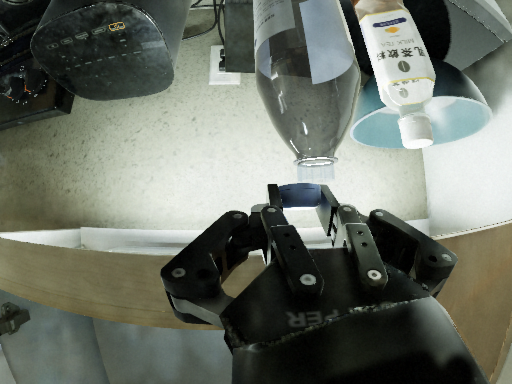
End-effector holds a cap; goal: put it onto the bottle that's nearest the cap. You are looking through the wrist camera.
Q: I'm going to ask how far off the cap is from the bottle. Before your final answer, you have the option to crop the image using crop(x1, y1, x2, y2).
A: crop(250, 140, 360, 250)
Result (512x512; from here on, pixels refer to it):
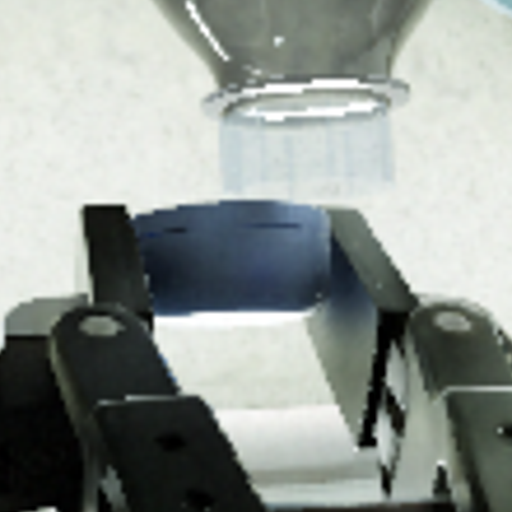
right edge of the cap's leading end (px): (329, 214)
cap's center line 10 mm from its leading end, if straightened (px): (226, 286)

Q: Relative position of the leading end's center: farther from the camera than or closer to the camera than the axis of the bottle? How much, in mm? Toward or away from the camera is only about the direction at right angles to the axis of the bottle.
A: Can't tell exactly from this view: somewhere between 10 mm closer and 12 mm farther. I'd look again from closer, or from another side.
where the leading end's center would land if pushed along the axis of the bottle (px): (223, 199)

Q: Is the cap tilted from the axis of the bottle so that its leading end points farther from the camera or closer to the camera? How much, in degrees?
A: 4° farther

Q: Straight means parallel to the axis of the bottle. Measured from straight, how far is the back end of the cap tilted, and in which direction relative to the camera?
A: 4°, toward the camera
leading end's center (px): (224, 220)
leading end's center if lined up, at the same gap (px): (312, 214)
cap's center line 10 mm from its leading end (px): (227, 285)

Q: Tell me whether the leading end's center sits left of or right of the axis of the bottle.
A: left

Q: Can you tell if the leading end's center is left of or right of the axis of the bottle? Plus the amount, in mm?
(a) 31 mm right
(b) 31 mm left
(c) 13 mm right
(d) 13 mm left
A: d
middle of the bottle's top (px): (311, 192)
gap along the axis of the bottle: 3 mm

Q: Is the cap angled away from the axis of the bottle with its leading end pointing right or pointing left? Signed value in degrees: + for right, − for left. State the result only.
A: -1
